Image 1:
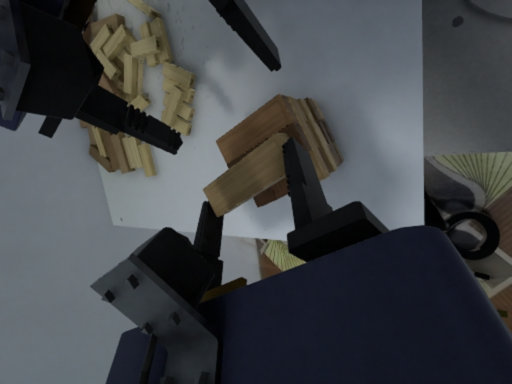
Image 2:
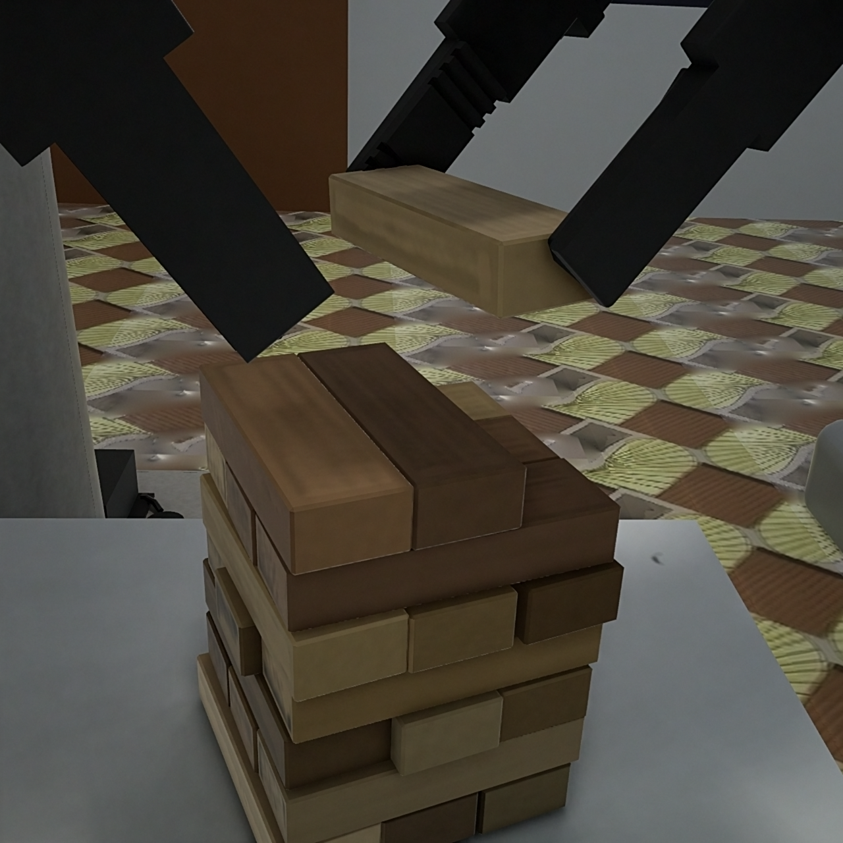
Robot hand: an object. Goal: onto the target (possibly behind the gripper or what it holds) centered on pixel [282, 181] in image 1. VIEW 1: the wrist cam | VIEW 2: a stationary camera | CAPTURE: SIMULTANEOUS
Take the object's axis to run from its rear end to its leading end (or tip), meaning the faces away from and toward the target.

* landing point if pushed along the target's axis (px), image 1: x=279, y=168
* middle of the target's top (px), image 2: x=490, y=442
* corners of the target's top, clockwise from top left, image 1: x=265, y=174, x=288, y=162, x=300, y=189, x=277, y=199
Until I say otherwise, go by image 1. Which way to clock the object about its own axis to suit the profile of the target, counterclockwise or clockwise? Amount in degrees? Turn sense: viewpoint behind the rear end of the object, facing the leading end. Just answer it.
clockwise, 6°
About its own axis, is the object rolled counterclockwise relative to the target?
yes
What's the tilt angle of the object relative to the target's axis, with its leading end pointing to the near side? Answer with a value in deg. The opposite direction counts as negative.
-1
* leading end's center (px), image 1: x=254, y=177
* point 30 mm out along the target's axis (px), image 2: x=500, y=309
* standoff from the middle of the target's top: 39.8 mm
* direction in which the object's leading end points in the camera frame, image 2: [0.01, 0.91, 0.42]
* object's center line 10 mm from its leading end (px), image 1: x=246, y=178
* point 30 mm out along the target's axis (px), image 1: x=265, y=189
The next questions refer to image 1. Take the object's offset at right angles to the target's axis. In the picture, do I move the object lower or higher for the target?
Move it lower in the picture.
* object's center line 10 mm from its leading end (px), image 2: x=452, y=212
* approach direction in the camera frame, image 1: [0.49, -0.22, 0.84]
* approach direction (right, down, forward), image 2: [-0.03, 0.90, 0.42]
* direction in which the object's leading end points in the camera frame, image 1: [0.50, -0.17, 0.85]
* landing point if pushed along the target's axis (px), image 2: x=443, y=445
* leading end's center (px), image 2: x=452, y=263
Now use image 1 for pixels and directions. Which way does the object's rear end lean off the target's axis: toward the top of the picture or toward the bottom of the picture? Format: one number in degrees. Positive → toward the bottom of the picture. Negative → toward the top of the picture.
-3
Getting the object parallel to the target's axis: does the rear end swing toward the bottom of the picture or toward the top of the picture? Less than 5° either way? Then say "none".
none
